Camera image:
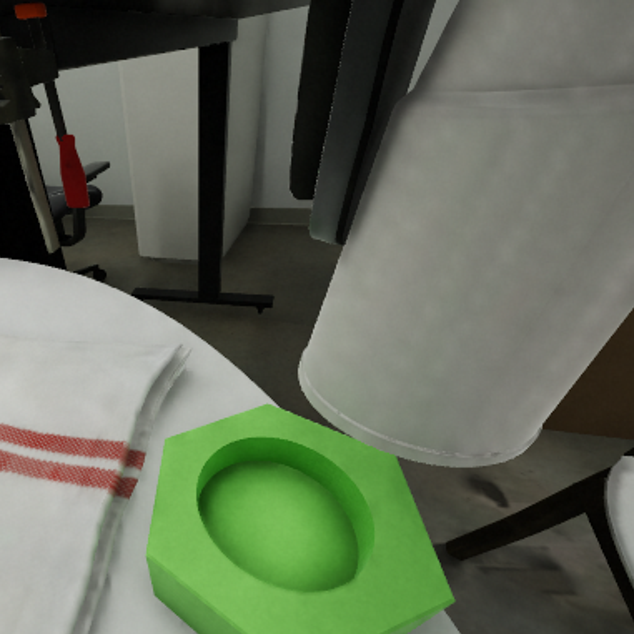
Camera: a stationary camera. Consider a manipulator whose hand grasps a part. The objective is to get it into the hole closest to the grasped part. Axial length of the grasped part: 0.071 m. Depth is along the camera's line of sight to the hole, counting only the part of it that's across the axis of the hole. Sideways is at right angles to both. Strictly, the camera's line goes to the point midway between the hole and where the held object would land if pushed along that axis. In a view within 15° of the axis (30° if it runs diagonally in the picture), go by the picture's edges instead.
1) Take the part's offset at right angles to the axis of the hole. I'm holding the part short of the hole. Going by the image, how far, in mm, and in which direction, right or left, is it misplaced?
15 mm, right
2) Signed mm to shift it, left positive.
15 mm
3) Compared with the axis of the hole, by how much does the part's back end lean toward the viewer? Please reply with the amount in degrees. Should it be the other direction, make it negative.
0
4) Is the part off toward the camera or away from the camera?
away from the camera
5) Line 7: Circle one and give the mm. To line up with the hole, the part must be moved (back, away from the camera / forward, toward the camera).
Forward, toward the camera, 22 mm
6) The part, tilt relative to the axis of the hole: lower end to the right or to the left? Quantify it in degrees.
0 degrees
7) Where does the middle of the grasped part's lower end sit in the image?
(401, 387)
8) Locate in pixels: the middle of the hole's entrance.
(278, 501)
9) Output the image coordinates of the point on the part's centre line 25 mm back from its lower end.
(454, 286)
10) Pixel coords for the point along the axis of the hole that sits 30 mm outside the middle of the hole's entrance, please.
(300, 430)
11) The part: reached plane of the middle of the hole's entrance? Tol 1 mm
No
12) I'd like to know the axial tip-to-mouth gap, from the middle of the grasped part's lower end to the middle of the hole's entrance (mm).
32 mm
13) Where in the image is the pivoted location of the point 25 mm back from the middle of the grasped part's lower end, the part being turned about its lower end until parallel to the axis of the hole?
(455, 287)
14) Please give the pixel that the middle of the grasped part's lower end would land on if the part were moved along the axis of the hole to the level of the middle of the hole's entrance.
(358, 469)
